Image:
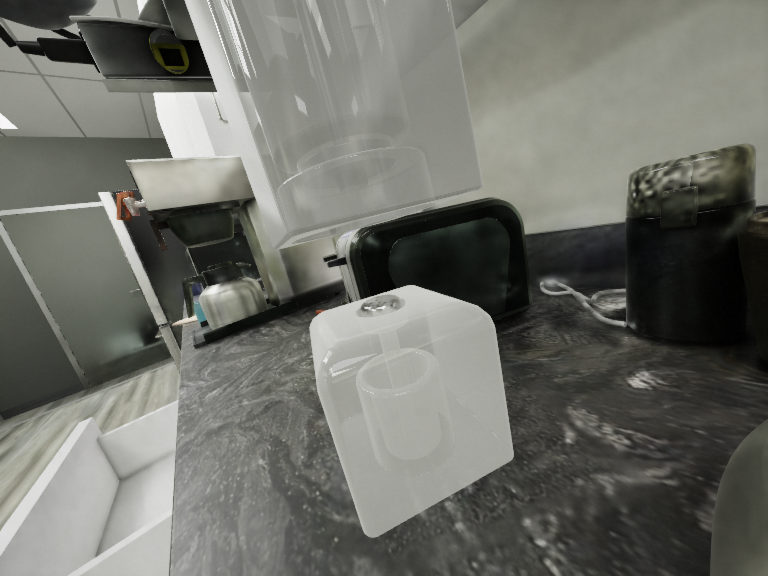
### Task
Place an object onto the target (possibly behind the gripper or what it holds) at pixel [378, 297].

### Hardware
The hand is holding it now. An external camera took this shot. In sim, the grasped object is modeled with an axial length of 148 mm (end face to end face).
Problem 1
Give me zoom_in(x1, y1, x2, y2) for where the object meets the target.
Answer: zoom_in(250, 60, 530, 340)
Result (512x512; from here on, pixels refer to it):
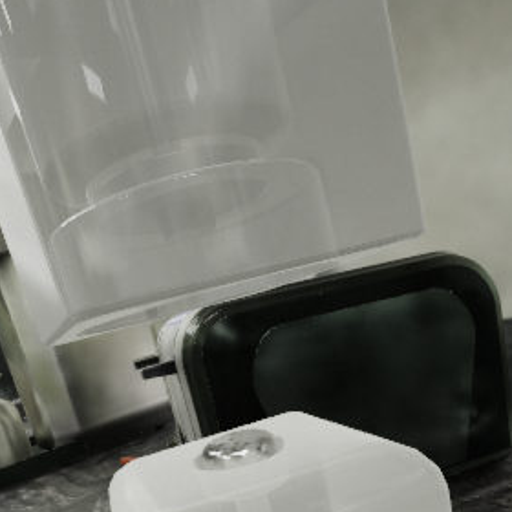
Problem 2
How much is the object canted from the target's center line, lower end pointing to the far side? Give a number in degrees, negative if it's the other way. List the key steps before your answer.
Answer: If it were straight, the object would be seen about 92° from end-on
It's seen about 93° from end-on
Its tail end leans 93 - 92 = 1° to the far side, so its lower end points to the near side
Answer: -1
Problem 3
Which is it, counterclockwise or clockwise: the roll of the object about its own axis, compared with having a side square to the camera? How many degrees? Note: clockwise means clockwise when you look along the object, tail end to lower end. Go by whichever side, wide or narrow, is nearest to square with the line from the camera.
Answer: 23° counterclockwise
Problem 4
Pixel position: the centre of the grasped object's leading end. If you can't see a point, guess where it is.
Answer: [209, 300]
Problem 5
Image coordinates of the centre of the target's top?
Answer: [235, 435]
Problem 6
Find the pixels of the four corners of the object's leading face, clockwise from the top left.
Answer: [43, 349], [74, 321], [439, 231], [265, 291]
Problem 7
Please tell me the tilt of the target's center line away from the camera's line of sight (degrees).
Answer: 76
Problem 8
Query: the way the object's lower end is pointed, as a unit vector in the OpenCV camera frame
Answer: [0.26, 0.94, 0.21]
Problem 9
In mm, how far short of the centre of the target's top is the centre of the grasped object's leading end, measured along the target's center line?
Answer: 22.3 mm
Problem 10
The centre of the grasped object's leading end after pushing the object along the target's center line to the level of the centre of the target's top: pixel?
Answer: [242, 436]
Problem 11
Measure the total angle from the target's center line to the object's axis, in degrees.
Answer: 2
